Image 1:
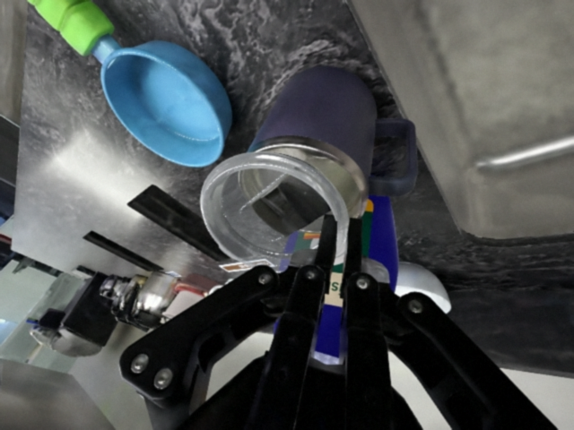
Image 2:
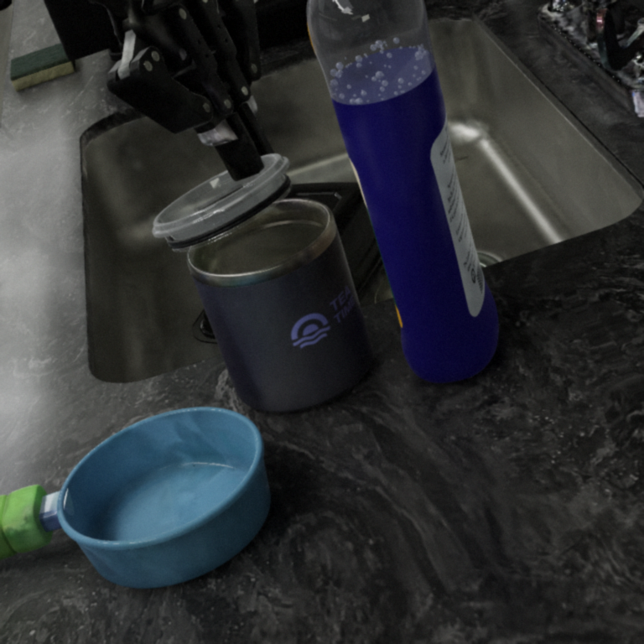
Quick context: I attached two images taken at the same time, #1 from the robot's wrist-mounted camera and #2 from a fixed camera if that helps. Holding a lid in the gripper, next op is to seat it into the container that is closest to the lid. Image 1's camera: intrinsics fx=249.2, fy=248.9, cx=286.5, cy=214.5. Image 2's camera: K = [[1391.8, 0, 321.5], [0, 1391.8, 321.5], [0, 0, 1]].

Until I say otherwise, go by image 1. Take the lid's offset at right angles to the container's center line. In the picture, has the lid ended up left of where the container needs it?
Yes
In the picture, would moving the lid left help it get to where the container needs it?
No
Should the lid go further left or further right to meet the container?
right
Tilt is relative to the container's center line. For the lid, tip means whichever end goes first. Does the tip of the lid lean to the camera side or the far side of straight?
It leans to the far side, by 16°.
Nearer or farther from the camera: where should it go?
farther
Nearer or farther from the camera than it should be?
nearer
